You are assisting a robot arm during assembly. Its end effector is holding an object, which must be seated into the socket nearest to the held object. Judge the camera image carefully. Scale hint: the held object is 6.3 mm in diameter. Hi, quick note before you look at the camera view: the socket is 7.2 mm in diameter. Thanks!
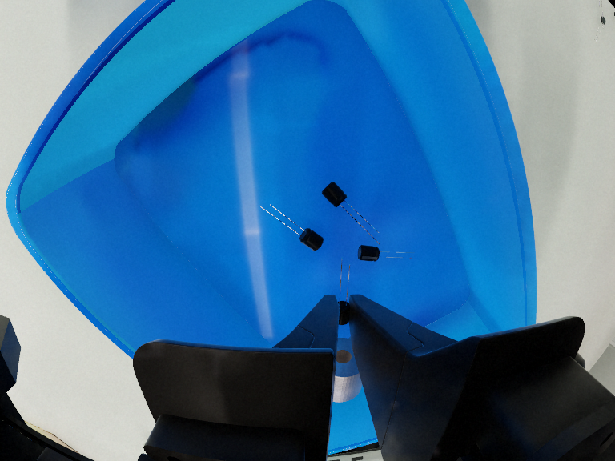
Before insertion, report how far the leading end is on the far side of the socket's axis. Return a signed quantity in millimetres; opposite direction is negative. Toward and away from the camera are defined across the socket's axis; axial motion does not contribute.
+5.2
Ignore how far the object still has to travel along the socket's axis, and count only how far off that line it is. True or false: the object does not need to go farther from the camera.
True
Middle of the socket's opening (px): x=342, y=356
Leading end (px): x=341, y=320
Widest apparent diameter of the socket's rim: 18 px
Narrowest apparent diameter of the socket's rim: 13 px
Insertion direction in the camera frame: [0.00, 0.89, 0.46]
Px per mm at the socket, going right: 2.4
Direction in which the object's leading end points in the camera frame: [0.00, 0.89, 0.46]
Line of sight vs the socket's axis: 38°
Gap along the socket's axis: 16.0 mm
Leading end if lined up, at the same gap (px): x=346, y=330
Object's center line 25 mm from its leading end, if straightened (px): x=346, y=267
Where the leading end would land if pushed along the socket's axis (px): x=338, y=346
